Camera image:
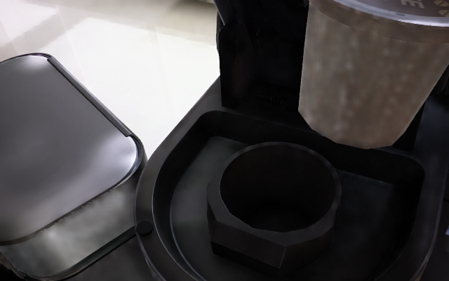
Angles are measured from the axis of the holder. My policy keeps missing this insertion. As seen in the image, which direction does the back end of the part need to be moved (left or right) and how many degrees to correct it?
Left, 10 degrees
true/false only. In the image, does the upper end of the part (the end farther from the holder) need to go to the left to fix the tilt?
true
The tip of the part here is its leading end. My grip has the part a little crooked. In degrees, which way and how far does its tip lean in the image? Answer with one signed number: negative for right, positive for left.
10°
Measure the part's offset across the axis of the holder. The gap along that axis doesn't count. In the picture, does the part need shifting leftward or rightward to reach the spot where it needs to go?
It needs shifting leftward.
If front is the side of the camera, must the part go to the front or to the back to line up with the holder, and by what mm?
To the front, 6 mm.
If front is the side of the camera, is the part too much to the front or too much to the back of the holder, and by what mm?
Too much to the back, 6 mm.
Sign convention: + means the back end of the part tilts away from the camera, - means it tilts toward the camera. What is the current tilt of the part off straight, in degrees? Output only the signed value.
+6
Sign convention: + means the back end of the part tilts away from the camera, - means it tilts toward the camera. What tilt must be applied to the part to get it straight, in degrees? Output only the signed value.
-6
